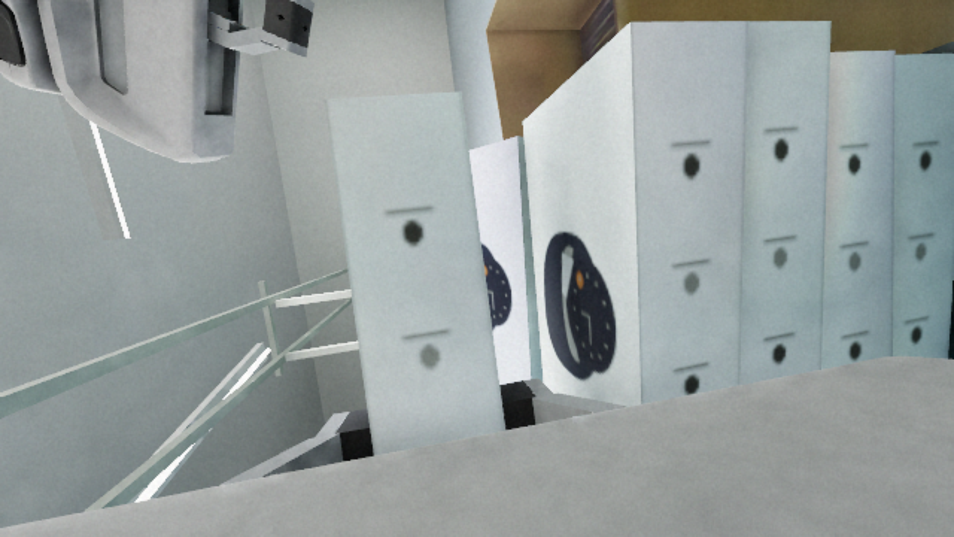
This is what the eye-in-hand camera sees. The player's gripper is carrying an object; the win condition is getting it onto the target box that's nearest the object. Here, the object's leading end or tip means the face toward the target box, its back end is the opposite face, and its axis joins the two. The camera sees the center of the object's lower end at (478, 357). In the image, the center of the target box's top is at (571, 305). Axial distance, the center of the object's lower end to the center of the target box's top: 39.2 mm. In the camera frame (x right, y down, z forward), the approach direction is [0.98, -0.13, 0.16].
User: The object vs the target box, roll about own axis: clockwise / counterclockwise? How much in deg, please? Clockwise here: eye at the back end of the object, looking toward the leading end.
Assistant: counterclockwise, 8°

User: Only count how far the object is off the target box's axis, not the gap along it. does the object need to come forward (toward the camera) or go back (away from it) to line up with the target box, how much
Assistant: forward, 5.3 mm

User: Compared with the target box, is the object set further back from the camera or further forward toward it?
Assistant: Further back

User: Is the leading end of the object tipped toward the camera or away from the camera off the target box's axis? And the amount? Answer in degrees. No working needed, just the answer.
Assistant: toward, 1°

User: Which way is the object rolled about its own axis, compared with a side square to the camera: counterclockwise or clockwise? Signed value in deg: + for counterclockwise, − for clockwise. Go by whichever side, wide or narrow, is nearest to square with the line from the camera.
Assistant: -17

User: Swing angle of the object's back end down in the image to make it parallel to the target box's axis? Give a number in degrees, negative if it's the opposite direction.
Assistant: 0

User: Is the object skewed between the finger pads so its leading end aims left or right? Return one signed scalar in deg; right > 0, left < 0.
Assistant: +88
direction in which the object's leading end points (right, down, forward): [0.98, -0.13, 0.14]
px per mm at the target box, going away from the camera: 1.1
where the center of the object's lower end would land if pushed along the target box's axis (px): (574, 340)
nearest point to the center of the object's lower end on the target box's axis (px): (474, 321)
